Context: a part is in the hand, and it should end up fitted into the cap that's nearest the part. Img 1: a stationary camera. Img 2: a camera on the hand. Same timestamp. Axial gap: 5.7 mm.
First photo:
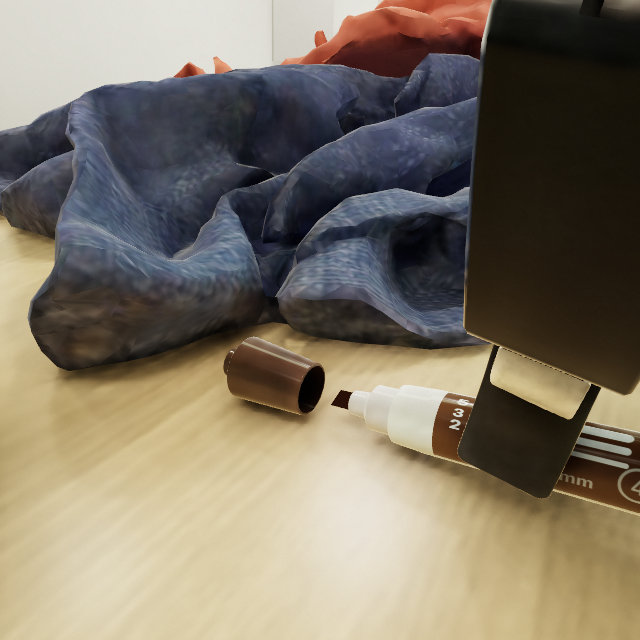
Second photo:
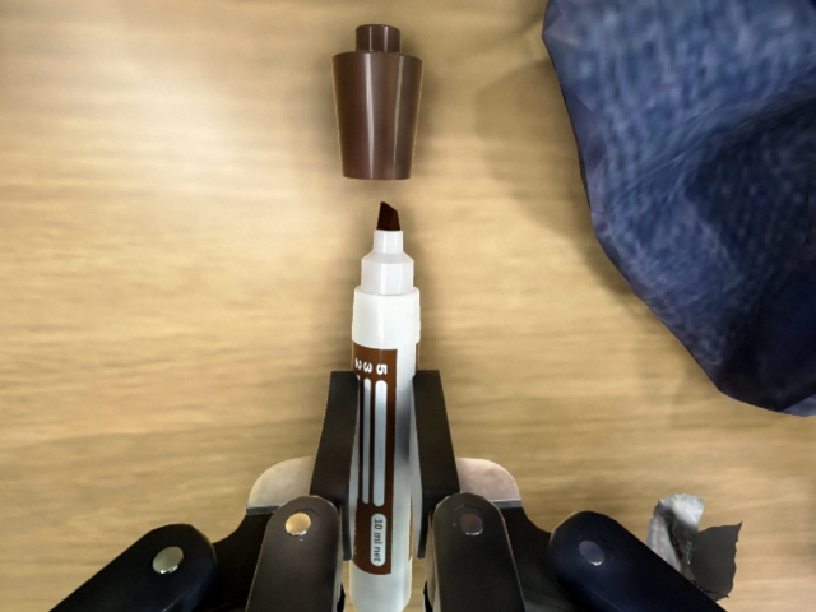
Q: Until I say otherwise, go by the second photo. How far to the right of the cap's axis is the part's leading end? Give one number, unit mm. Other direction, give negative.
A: 3

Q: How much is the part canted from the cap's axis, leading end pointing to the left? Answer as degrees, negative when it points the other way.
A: 0

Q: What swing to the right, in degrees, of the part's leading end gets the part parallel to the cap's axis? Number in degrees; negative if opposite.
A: 0

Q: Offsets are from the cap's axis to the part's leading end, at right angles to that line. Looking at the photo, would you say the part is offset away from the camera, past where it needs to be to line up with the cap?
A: Yes

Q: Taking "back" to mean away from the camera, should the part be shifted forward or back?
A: forward

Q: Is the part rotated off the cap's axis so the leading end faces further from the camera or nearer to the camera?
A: further

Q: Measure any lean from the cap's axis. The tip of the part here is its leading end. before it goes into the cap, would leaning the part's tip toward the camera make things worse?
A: no

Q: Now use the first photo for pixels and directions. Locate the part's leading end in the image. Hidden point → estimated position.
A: [333, 398]

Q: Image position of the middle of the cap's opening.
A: [311, 389]

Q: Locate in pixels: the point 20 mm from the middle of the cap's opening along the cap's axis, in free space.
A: [374, 411]

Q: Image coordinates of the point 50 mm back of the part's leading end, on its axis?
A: [511, 443]

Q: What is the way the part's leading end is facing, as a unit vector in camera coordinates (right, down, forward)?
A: [-0.85, -0.15, 0.51]

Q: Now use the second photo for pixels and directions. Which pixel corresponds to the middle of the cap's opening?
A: [376, 177]

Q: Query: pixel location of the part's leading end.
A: [387, 201]

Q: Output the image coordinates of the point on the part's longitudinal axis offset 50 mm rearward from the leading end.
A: [383, 398]

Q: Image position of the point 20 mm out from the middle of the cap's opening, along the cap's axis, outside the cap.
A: [376, 264]

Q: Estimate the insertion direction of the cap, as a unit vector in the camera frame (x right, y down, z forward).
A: [0.03, -0.94, -0.35]

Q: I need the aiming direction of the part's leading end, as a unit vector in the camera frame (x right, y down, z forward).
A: [0.03, -0.97, -0.25]

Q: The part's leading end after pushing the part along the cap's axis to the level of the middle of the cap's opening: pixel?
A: [388, 176]

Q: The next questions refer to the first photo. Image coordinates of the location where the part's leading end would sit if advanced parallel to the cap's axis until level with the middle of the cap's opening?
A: [316, 392]
